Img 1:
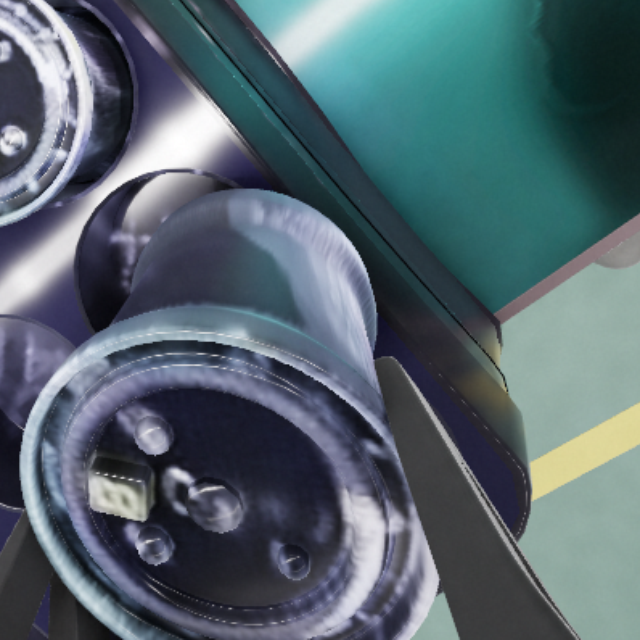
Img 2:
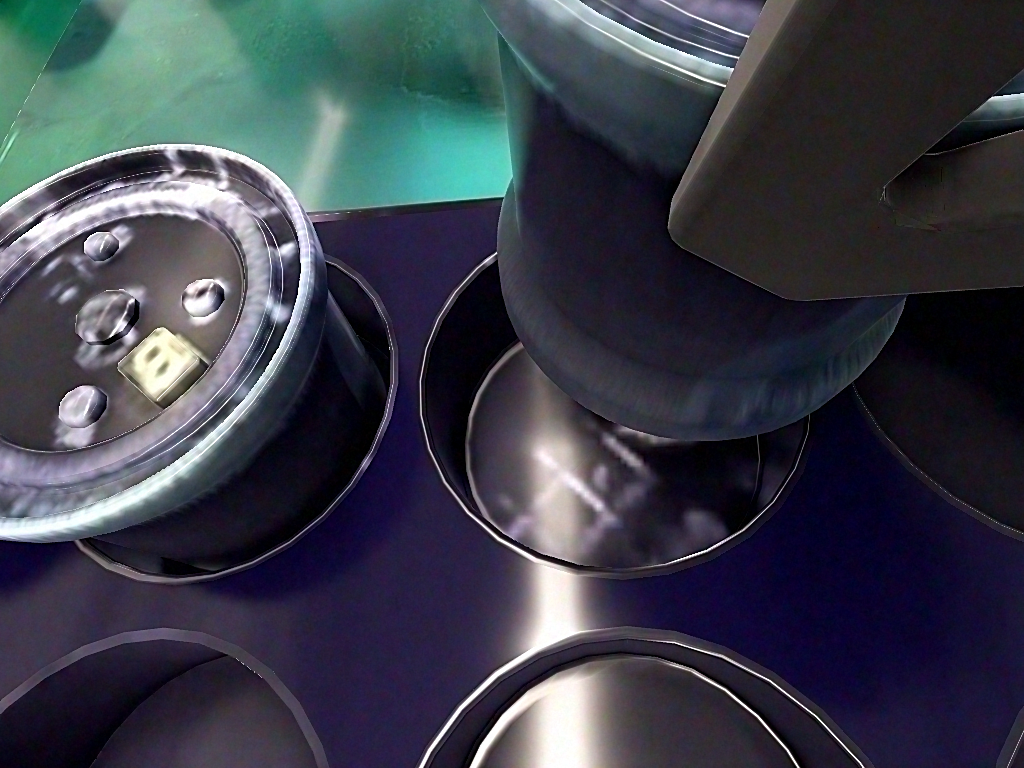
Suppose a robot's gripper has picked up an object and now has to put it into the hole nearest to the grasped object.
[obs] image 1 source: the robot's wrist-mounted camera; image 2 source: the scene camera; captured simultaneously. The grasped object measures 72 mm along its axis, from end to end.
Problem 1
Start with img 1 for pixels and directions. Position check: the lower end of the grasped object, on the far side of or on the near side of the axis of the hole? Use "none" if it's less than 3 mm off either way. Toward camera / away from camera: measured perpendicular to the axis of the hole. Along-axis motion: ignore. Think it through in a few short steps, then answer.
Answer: Img 1: leading end at (250, 296), hole at (179, 280)
Img 2: leading end at (684, 266), hole at (606, 372)
Let g be the gap along the axis, d the offset away from img 1's camera, and s the offset to the right in img 1
s ≈ 22.8 mm
In img 1 it looks -6.7 mm out along the axis: 0.43 g + 0.89 d - 0.14 s = -6.7
In img 2 it looks 20.6 mm out along the axis: 0.47 g - 0.72 d + 0.51 s = 20.6
Solving: g = 7.5 mm, d = -7.6 mm
Answer: near side
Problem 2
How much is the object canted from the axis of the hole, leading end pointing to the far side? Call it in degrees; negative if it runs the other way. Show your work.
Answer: If it were straight, the object would be seen about 24° from end-on
It's seen about 31° from end-on
Its tail end leans 31 - 24 = 7° to the far side, so its leading end points to the near side
Answer: -7
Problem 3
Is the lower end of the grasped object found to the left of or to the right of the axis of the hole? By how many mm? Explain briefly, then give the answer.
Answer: Leading end at (250, 296), hole at (179, 280)
Gap along the axis ≈ 7.5 mm
Pushed straight in, it lands at (252, 286)
Its miss has a component of 70.6 px right
Scale that way ≈ 3.1 px/mm
Offset = 70.6 / 3.1 = 22.8 mm
Answer: 22.8 mm right
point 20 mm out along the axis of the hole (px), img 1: (164, 307)
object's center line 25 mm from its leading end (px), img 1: (241, 347)
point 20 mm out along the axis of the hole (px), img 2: (608, 315)
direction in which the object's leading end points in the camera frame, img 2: [0.05, 0.37, 0.93]
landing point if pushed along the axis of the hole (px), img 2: (680, 289)
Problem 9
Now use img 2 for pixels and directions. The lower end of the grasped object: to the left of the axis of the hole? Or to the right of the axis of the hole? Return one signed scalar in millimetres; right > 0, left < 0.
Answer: 12.1
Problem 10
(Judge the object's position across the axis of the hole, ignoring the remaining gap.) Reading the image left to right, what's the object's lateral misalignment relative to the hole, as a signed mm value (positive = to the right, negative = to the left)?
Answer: +12.1 mm
